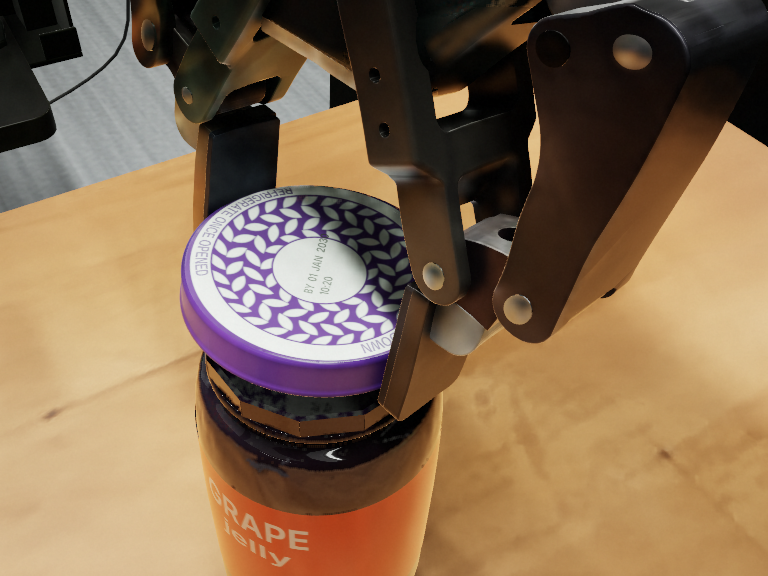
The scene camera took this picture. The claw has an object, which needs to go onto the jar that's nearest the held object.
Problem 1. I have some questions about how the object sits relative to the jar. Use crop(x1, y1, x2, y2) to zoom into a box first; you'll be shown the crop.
crop(110, 140, 530, 560)
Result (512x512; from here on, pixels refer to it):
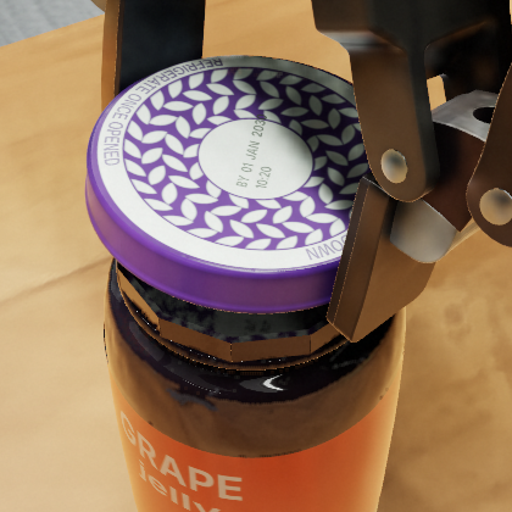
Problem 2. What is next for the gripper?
Tilt the object's upper end 5 degrees to the left and 3 degrees toward the viewer, pivoting on its lower end. Shift the object 1.0 mm away from the viewer. Then push it straight on.
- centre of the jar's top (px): (255, 226)
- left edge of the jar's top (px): (114, 229)
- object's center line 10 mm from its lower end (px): (256, 151)
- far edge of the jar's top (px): (253, 131)
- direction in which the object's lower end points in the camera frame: [-0.13, 0.73, 0.67]
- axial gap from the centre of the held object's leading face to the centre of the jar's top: 13.2 mm
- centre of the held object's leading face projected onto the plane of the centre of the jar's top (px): (254, 230)
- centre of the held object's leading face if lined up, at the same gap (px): (254, 184)
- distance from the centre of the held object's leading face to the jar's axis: 1.0 mm
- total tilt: 6 degrees
